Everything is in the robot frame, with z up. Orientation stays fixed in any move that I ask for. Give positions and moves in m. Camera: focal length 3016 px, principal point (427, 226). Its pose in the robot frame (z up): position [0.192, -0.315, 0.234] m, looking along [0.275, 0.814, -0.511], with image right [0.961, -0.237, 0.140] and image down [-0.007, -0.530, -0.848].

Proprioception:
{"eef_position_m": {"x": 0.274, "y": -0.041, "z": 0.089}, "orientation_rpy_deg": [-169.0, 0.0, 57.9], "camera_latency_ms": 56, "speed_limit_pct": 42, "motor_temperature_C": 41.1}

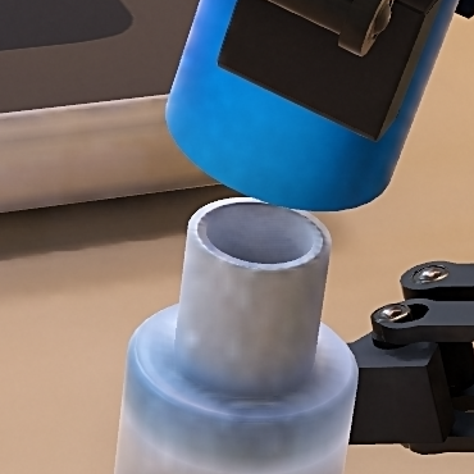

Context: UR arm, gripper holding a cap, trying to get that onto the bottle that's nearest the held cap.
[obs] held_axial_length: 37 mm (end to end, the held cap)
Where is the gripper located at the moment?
{"x": 0.274, "y": -0.041, "z": 0.089}
